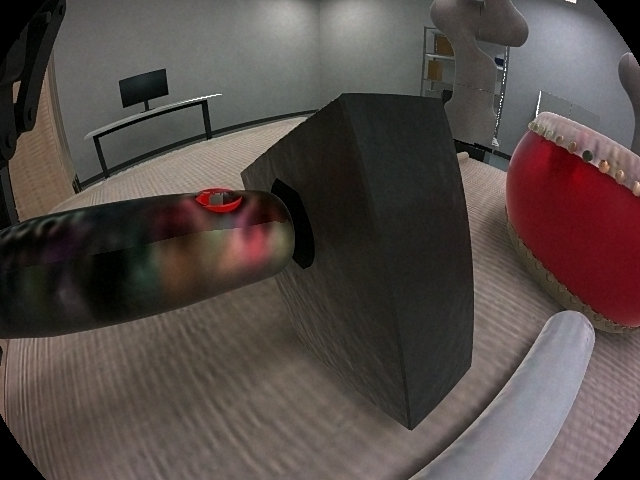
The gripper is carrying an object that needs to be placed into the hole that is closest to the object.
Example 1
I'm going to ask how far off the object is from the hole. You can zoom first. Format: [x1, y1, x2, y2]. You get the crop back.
[40, 50, 380, 390]
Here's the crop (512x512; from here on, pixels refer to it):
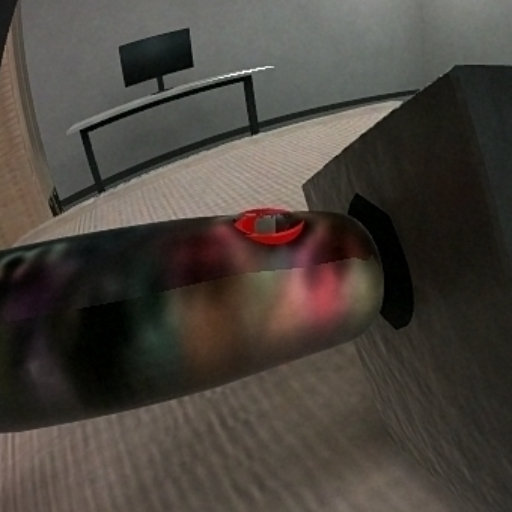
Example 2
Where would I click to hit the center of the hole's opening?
[376, 263]
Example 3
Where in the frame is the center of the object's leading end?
[366, 267]
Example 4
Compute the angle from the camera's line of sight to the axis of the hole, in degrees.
68 degrees
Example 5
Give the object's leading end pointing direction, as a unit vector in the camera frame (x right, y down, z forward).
[0.78, -0.22, 0.58]
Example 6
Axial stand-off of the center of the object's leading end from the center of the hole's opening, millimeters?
3 mm
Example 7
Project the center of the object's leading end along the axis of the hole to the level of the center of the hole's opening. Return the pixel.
[376, 263]
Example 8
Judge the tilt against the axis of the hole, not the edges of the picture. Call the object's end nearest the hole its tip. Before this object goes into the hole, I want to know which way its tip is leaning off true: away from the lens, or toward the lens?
Away from the lens
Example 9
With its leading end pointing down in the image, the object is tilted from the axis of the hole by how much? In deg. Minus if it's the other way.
7
